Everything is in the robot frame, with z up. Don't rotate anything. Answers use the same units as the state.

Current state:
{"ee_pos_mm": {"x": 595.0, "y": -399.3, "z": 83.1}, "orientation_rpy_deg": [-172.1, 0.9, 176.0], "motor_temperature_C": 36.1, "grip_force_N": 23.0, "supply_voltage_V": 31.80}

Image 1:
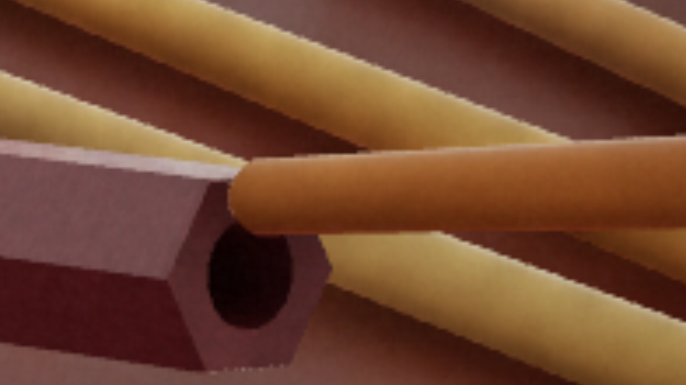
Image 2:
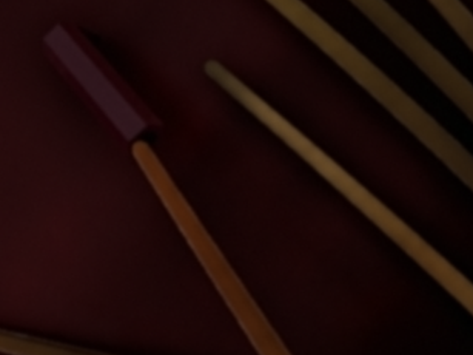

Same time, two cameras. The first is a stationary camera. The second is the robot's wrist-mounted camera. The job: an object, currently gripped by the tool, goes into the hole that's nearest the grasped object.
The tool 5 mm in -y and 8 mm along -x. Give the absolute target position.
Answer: {"x": 587.0, "y": -404.3, "z": 83.1}
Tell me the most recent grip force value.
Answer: 23.0 N
